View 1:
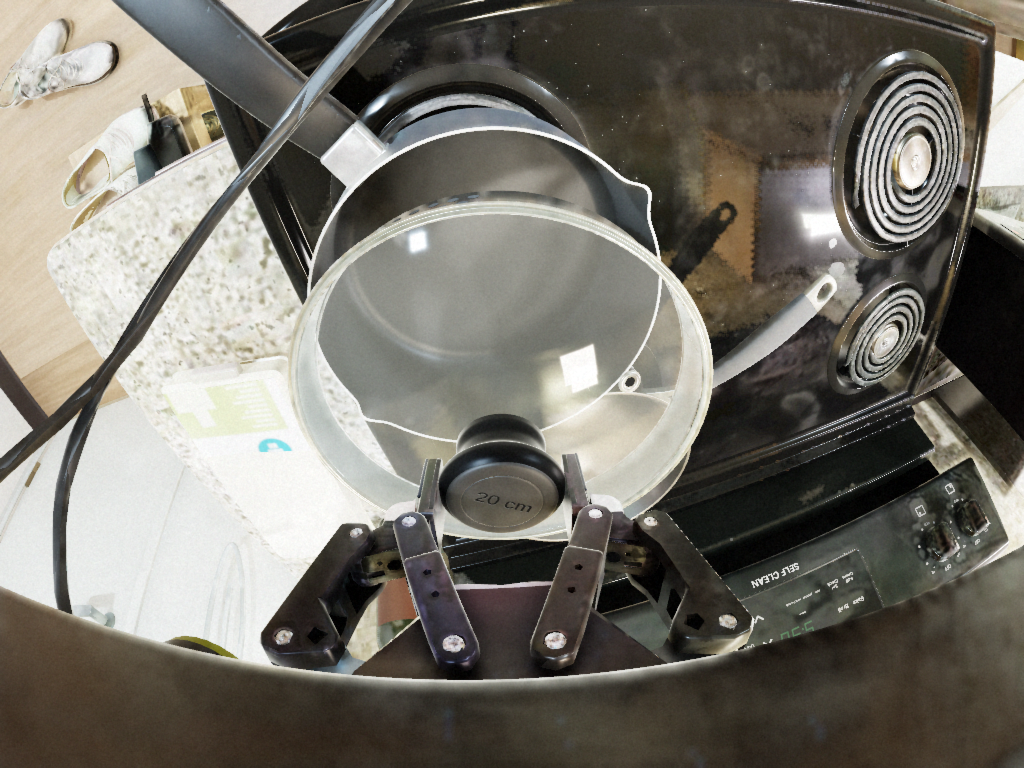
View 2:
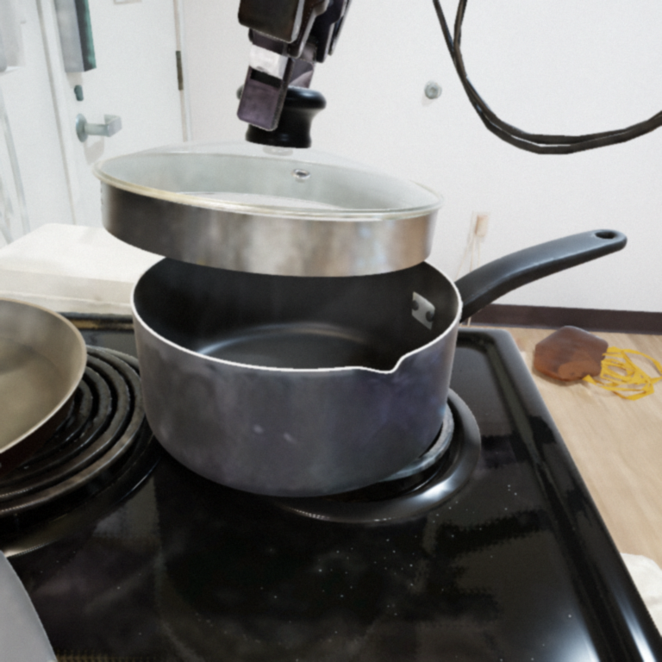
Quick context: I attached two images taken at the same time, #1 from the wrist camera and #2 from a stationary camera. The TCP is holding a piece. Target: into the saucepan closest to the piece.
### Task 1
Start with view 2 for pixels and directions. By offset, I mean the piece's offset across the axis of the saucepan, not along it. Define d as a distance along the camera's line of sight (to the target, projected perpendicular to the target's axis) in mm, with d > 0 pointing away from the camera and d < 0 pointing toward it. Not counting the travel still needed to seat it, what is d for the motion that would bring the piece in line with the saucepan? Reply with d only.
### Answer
-5.4
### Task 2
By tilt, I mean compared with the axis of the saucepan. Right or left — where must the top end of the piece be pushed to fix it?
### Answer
It must be pushed to the left.
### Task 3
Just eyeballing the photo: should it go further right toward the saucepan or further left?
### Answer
It should go further right.
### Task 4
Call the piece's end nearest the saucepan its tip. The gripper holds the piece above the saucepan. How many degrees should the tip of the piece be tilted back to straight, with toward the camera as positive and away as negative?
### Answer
-6.3°
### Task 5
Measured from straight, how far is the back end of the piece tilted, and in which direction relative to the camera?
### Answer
6.3°, away from the camera
